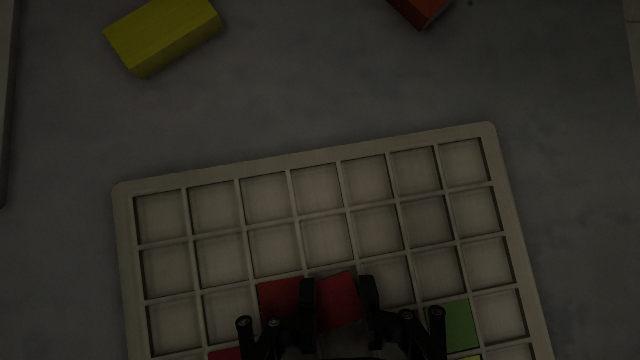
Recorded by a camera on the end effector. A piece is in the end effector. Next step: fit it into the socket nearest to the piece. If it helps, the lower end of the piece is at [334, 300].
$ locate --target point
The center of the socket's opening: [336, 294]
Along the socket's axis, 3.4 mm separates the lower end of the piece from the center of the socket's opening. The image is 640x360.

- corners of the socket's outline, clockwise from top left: [308, 274], [355, 264], [365, 314], [316, 324]
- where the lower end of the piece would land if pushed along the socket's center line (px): [334, 298]
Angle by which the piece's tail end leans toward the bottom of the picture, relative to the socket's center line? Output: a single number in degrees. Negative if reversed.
4.8
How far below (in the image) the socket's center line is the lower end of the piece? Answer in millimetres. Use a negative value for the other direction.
2
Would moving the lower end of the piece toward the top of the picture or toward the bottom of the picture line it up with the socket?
up
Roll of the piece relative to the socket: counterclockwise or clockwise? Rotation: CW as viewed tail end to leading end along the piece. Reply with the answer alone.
counterclockwise
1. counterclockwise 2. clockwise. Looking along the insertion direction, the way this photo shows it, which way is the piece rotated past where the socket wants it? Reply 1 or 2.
1
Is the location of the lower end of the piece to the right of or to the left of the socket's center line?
left
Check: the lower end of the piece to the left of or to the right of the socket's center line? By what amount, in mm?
left, 1 mm
